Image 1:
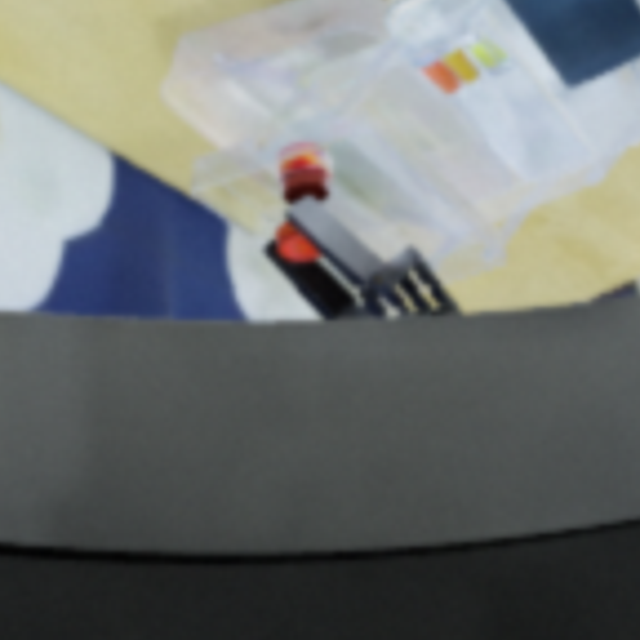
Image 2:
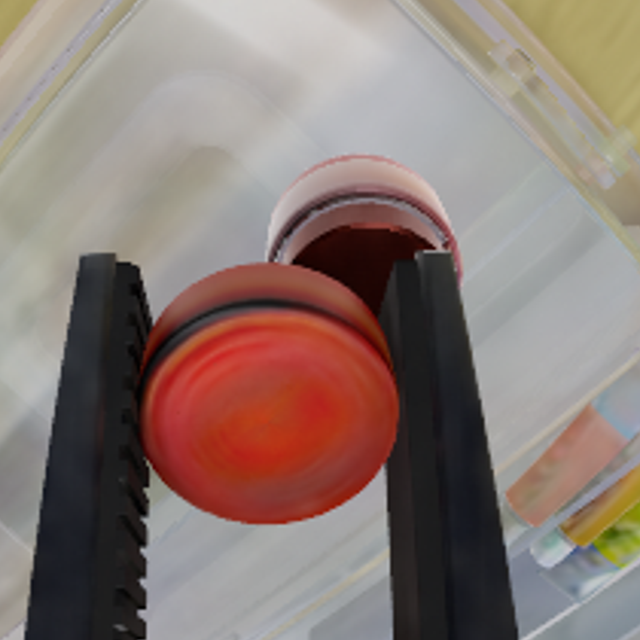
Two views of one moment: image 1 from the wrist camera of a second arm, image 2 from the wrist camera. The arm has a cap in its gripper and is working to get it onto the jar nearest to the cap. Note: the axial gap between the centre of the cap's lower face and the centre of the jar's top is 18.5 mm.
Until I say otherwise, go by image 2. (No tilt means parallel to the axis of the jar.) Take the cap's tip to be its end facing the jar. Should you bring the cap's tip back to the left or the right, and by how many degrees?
The right, 3°
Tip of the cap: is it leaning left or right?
Left.
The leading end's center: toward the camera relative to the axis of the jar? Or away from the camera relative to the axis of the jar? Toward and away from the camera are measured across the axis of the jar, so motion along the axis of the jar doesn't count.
away
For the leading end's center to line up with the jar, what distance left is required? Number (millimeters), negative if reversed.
-14.8
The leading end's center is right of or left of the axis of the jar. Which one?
left
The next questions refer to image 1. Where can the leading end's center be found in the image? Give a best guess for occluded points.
(303, 232)
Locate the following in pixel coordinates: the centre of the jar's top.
(306, 194)
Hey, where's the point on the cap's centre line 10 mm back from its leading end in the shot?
(304, 245)
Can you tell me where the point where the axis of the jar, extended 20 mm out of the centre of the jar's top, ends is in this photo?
(308, 222)
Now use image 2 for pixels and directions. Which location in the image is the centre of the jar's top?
(368, 307)
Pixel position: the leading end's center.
(266, 377)
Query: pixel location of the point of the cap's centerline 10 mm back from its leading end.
(267, 416)
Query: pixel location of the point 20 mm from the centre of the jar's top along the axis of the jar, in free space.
(377, 372)
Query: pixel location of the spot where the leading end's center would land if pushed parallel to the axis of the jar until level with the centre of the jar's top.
(272, 316)
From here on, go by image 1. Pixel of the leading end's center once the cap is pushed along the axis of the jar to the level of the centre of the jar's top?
(301, 206)
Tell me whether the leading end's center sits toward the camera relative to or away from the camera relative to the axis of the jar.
away
